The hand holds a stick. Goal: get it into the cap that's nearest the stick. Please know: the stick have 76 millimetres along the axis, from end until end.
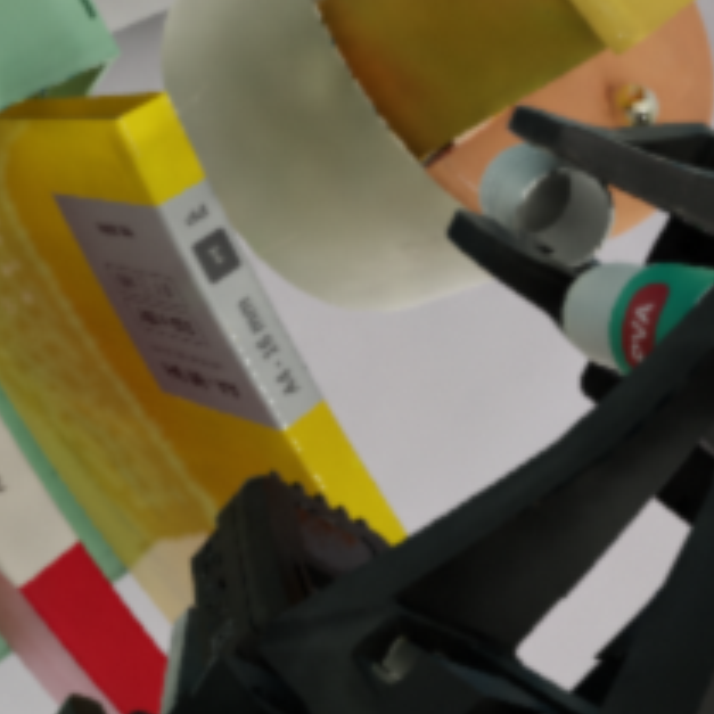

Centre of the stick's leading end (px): (601, 310)
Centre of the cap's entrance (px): (564, 219)
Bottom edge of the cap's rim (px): (565, 265)
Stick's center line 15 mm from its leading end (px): (657, 324)
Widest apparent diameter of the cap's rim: 99 px
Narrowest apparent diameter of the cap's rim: 88 px
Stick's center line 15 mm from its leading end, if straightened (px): (642, 344)
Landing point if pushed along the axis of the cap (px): (558, 274)
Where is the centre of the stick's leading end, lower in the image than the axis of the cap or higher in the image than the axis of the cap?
Lower
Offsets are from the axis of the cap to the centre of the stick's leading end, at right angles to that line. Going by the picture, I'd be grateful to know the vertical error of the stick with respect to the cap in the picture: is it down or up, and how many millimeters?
Down, 10.4 mm
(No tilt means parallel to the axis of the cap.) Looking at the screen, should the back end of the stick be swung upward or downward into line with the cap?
downward
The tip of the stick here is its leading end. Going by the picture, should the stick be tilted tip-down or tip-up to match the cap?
tip-up
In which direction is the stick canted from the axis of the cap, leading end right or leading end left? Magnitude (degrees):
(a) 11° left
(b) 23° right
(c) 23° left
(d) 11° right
a
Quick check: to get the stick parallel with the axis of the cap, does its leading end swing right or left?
Right
